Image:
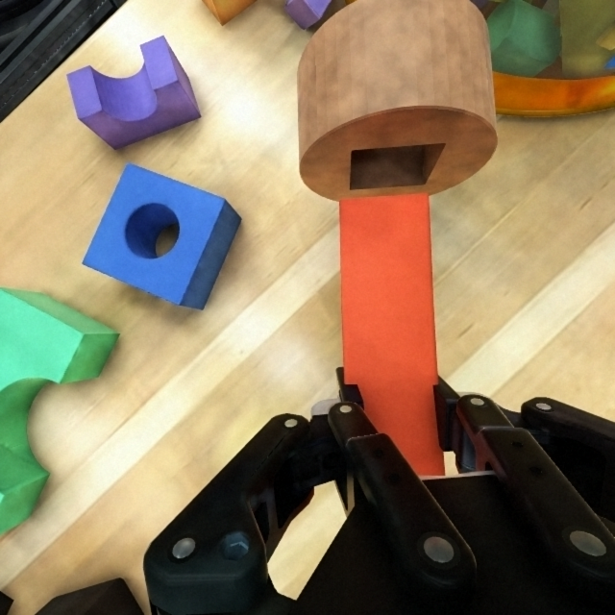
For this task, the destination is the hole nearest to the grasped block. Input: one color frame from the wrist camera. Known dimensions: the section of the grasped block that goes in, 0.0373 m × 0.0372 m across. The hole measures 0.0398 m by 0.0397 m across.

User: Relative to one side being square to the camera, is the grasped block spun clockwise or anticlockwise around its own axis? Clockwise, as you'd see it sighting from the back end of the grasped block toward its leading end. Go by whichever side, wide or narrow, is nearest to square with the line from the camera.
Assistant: Clockwise

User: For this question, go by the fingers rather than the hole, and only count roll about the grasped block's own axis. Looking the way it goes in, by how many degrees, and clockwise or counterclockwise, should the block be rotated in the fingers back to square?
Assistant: It should be rotated 6.8° clockwise back to square.

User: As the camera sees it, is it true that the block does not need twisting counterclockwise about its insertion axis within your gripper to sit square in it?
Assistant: Yes

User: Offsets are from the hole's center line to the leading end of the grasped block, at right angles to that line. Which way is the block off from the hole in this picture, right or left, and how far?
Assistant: Left, 6 mm

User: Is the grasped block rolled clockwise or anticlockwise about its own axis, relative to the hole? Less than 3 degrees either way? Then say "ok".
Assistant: ok

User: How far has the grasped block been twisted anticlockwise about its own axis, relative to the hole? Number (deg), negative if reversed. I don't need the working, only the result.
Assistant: +1.4

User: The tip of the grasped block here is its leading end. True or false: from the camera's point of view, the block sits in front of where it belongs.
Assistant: True
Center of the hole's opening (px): [392, 169]
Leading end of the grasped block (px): [380, 211]
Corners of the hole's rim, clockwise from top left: [351, 150], [447, 142], [424, 184], [349, 190]
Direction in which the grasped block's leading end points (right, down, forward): [-0.02, -1.00, 0.09]
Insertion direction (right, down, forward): [-0.03, -1.00, 0.09]
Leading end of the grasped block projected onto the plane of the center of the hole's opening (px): [377, 167]
